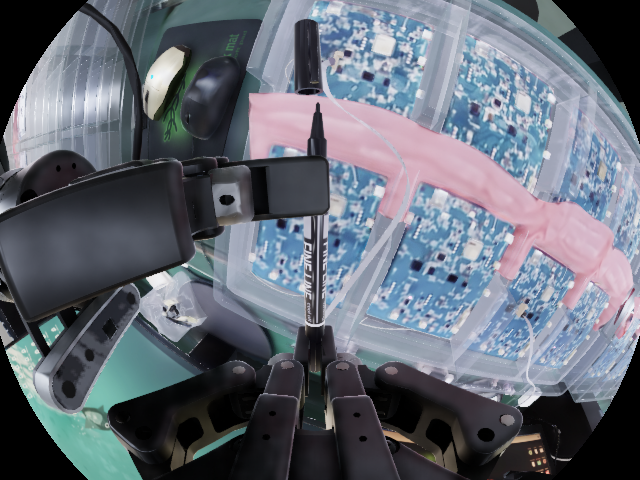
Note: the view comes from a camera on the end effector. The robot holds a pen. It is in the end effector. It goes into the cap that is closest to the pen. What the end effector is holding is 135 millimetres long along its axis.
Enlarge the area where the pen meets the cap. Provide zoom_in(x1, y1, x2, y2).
zoom_in(280, 80, 380, 180)
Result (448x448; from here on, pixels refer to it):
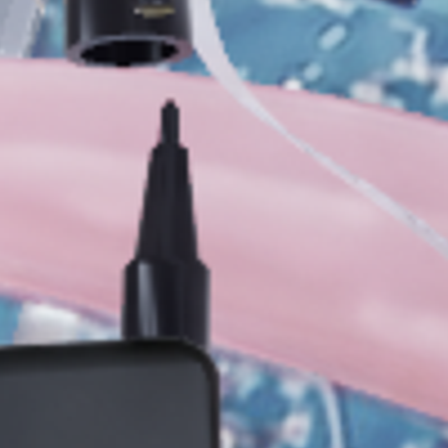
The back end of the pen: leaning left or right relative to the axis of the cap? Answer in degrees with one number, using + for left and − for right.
3
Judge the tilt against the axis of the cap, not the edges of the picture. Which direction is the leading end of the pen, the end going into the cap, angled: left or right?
right
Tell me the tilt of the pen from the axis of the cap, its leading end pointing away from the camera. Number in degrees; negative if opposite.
1
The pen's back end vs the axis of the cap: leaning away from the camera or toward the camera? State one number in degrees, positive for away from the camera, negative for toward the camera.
-1
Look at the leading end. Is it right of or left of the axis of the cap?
right
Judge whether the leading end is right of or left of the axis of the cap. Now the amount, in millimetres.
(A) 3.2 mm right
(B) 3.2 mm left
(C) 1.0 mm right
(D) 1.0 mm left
A
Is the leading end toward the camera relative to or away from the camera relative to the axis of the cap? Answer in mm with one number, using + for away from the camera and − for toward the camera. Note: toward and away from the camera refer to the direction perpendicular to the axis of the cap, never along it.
0.0
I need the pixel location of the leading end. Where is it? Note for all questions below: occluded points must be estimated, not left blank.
(170, 99)
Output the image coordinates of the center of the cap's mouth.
(129, 52)
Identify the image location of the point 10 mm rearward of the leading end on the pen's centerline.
(167, 211)
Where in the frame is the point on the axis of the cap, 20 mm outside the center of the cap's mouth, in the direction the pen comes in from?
(138, 276)
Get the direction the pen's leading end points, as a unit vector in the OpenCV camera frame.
[0.02, -0.94, -0.34]
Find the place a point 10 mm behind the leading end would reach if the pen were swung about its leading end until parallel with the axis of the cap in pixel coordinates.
(174, 212)
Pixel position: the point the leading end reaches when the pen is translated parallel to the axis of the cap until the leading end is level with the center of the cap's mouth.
(168, 51)
